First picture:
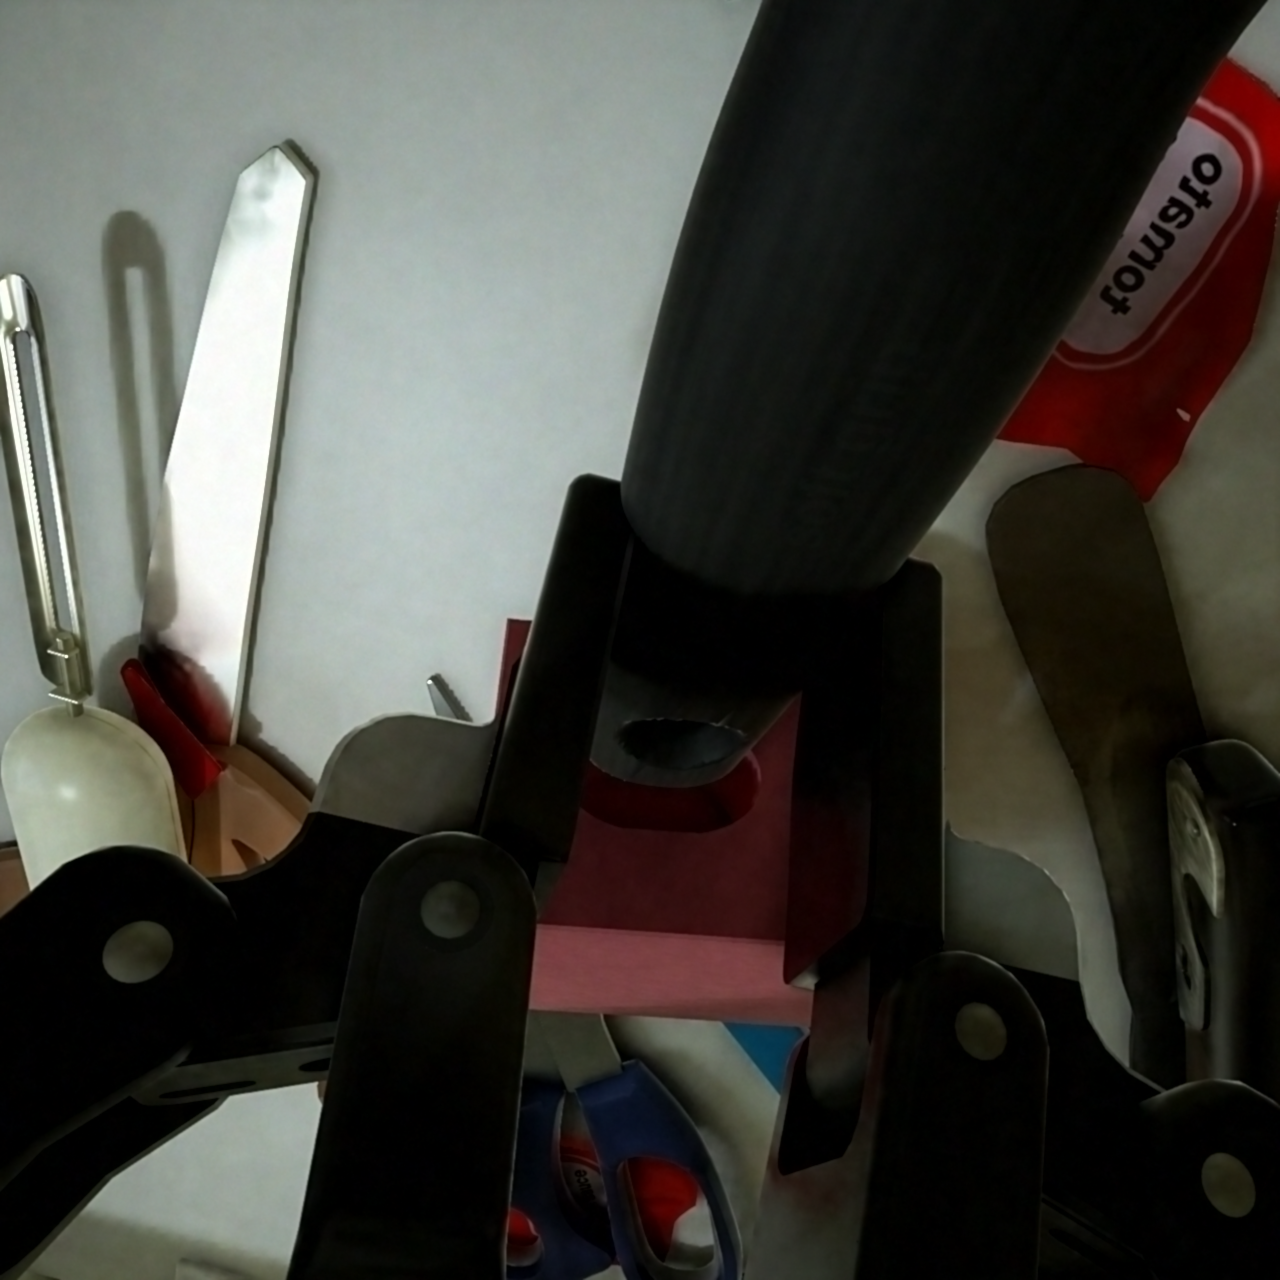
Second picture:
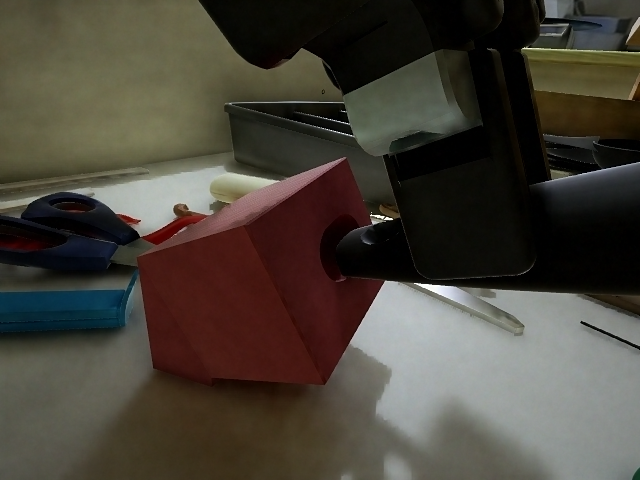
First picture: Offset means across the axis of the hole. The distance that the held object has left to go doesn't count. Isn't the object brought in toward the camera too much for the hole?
No
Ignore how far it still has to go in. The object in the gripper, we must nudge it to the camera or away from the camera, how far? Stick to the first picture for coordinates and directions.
To the camera, 2 mm.
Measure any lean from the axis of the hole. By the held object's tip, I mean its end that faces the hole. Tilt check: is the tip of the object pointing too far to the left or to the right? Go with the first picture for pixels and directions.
left
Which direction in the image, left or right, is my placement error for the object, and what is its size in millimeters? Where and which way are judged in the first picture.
Left, 1 mm
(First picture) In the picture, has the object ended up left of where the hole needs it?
Yes
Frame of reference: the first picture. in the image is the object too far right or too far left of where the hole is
too far left
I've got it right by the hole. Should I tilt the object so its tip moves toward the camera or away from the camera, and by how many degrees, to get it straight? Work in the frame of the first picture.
Tip away from the camera, 4°
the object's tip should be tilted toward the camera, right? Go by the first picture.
no
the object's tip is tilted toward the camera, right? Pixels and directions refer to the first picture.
yes
